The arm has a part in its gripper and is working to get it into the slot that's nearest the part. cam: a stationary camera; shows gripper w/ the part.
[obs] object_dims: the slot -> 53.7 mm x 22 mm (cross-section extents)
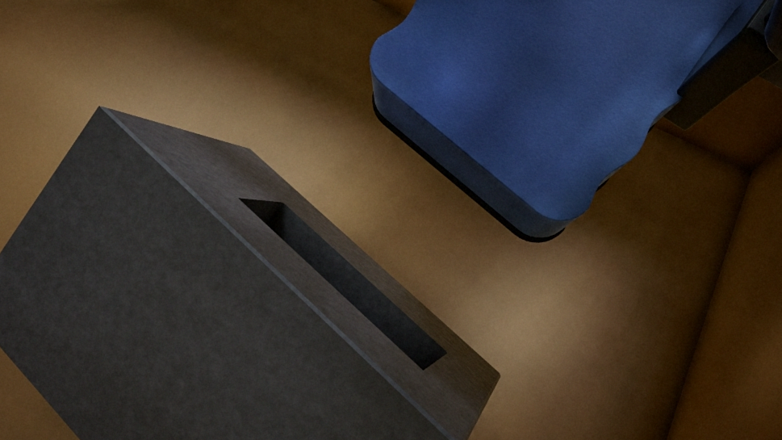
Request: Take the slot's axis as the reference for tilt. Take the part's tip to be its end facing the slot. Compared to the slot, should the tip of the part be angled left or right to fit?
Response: Right.
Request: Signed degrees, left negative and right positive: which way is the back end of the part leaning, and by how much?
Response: +3°
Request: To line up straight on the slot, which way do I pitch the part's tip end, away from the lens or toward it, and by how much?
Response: Away from the lens, 17°
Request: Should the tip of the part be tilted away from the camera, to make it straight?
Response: Yes
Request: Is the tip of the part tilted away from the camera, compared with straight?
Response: No
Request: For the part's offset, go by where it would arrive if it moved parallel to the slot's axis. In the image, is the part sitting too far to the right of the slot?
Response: Yes
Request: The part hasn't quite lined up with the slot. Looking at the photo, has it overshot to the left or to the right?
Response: It has overshot to the right.
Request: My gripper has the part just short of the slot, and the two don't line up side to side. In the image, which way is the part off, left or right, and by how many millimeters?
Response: Right, 2.5 mm
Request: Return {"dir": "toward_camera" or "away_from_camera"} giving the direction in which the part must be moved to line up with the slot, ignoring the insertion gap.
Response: {"dir": "away_from_camera"}
